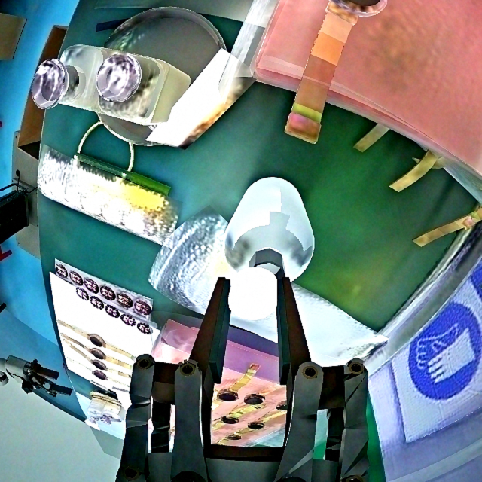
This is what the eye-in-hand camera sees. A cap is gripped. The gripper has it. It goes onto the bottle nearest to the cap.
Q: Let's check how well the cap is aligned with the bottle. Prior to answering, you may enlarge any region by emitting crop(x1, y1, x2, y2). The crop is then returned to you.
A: crop(210, 230, 310, 330)
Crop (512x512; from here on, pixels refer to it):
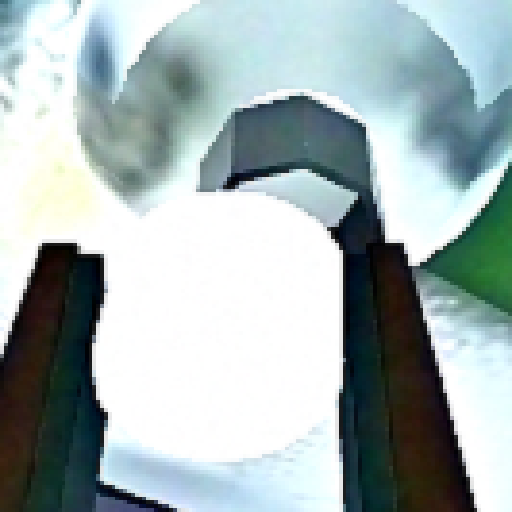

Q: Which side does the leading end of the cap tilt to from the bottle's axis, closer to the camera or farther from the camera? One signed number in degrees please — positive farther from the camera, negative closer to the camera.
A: -7

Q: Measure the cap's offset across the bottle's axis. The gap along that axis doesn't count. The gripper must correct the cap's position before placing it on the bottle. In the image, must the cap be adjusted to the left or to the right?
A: To the right

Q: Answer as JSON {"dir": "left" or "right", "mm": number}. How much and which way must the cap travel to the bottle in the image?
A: {"dir": "right", "mm": 7.6}

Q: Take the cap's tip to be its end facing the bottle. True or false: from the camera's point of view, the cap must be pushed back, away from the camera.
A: False
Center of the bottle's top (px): (292, 239)
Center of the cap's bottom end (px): (228, 279)
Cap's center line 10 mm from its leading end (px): (225, 339)
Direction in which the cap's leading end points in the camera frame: [0.07, -0.57, 0.82]
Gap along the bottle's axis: 0.27 cm
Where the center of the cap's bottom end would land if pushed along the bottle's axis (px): (229, 265)
